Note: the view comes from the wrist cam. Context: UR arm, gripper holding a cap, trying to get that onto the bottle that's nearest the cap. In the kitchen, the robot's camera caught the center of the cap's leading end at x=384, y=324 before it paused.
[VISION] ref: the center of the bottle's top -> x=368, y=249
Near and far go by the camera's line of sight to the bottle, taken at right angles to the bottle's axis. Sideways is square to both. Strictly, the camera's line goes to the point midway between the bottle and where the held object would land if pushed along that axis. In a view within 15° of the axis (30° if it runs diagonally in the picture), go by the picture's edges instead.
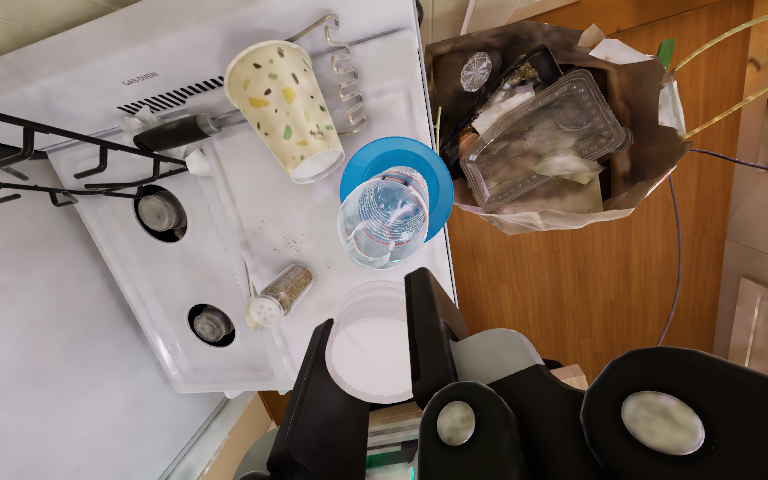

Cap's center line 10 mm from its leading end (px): x=381, y=349
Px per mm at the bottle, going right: 1.9
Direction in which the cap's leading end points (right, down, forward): [0.06, -0.35, 0.93]
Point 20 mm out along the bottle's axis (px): x=359, y=264
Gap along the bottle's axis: 71.0 mm
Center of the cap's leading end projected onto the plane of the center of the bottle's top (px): x=405, y=241

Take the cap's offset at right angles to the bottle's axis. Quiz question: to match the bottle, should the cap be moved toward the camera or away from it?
Away from it

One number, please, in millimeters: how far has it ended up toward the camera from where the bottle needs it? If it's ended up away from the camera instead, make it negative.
+12.3 mm
